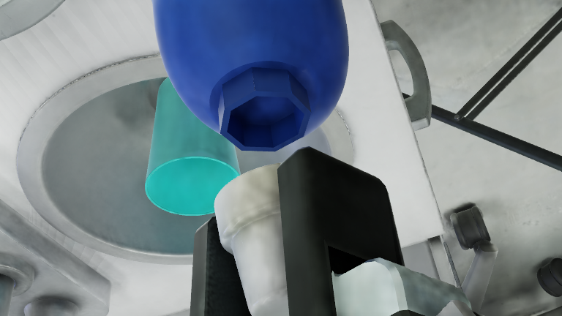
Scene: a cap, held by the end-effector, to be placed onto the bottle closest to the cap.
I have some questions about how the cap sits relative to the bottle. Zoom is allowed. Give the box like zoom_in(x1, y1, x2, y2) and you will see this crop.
zoom_in(170, 50, 390, 270)
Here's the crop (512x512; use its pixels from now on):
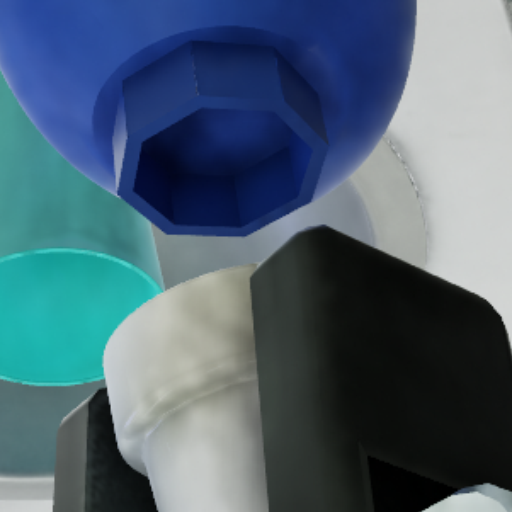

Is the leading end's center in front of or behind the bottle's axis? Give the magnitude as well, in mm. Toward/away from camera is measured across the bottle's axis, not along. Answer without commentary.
4.1 mm behind

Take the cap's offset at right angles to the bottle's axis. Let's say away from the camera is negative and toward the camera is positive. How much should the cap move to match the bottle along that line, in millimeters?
+4.1 mm

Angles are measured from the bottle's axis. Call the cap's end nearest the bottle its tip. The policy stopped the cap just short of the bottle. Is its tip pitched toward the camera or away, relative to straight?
Its tip is pitched toward the camera.

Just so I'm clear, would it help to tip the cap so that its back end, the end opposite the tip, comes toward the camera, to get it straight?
Yes

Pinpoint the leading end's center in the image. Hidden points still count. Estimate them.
(244, 333)

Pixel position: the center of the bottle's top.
(222, 171)

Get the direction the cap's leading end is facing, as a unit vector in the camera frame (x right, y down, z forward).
[-0.22, -0.84, 0.50]

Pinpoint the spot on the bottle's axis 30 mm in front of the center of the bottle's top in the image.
(260, 453)

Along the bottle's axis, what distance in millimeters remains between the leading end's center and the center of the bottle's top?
15.4 mm

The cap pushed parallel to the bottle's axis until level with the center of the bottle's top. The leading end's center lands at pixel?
(226, 200)

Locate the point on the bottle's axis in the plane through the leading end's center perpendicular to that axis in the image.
(240, 304)

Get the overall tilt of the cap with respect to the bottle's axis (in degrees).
11.0
